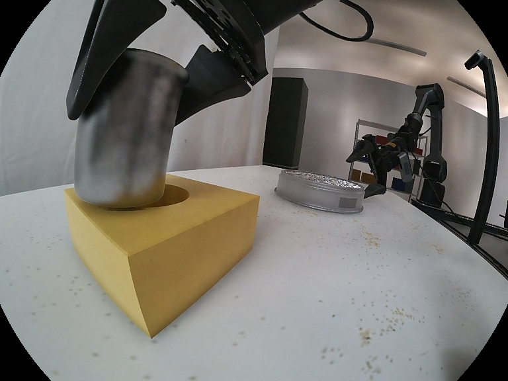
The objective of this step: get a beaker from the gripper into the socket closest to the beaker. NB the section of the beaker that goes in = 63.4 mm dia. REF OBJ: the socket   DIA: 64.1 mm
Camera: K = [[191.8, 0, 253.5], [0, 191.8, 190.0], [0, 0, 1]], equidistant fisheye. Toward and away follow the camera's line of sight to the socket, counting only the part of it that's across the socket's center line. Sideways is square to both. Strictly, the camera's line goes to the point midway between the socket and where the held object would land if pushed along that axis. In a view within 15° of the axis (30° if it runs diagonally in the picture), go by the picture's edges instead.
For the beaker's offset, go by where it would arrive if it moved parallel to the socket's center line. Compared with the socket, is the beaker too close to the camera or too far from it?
Too close
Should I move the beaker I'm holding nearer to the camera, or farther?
I should move it farther.
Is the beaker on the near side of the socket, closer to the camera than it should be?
Yes
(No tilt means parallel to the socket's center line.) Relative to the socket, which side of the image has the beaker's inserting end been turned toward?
Left
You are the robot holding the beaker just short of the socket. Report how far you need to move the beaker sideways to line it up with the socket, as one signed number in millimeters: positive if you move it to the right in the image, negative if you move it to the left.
+20.3 mm
